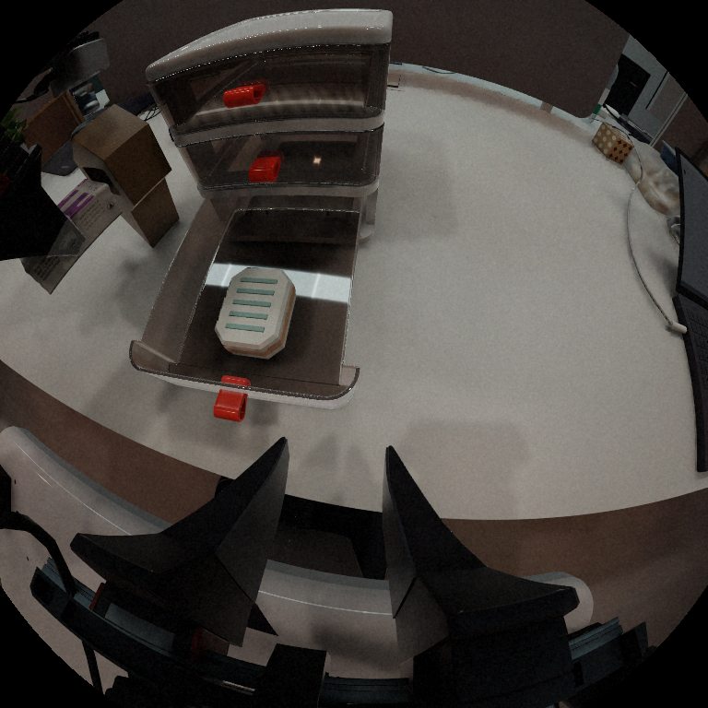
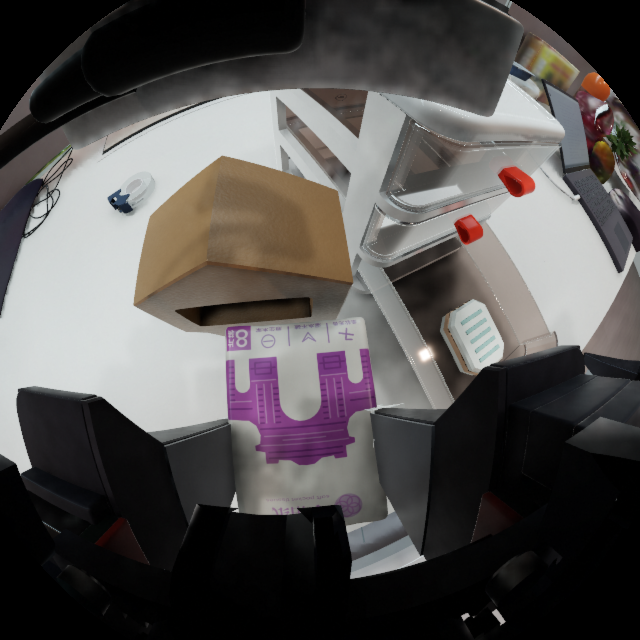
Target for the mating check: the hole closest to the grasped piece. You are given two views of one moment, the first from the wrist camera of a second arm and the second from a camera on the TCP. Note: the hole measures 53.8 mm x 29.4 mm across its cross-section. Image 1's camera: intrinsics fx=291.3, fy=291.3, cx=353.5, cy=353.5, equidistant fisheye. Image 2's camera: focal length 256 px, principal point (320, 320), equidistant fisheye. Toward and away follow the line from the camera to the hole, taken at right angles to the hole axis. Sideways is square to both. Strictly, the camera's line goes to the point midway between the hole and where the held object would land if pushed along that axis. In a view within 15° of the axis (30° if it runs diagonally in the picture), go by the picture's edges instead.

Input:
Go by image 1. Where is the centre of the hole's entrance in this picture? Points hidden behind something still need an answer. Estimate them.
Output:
(100, 180)
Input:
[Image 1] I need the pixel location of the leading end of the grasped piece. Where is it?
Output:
(103, 193)
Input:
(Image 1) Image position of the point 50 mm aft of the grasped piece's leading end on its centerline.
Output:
(54, 243)
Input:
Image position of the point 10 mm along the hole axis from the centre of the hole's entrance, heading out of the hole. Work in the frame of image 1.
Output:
(91, 189)
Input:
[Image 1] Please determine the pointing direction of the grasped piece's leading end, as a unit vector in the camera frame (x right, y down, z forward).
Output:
[0.47, -0.80, 0.38]
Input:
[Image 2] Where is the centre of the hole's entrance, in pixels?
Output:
(246, 313)
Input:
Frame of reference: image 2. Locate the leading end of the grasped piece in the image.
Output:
(295, 331)
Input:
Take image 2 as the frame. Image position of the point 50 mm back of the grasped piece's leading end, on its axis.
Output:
(307, 456)
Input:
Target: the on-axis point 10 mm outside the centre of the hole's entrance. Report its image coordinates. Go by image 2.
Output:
(247, 337)
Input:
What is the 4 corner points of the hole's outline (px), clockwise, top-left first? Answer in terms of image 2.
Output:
(171, 309), (313, 295), (311, 317), (200, 326)
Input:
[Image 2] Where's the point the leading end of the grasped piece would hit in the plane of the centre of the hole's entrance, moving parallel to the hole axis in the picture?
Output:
(294, 311)
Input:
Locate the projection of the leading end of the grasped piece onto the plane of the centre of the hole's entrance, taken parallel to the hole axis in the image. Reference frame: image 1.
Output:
(111, 185)
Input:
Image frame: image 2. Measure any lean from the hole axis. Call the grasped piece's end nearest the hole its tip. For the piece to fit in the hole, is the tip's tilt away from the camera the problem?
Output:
Yes
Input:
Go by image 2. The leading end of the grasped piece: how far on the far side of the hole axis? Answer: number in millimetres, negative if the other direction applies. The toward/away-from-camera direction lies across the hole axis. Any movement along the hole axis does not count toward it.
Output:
1.0
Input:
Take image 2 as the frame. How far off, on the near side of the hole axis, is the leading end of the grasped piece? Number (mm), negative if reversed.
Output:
-1.0
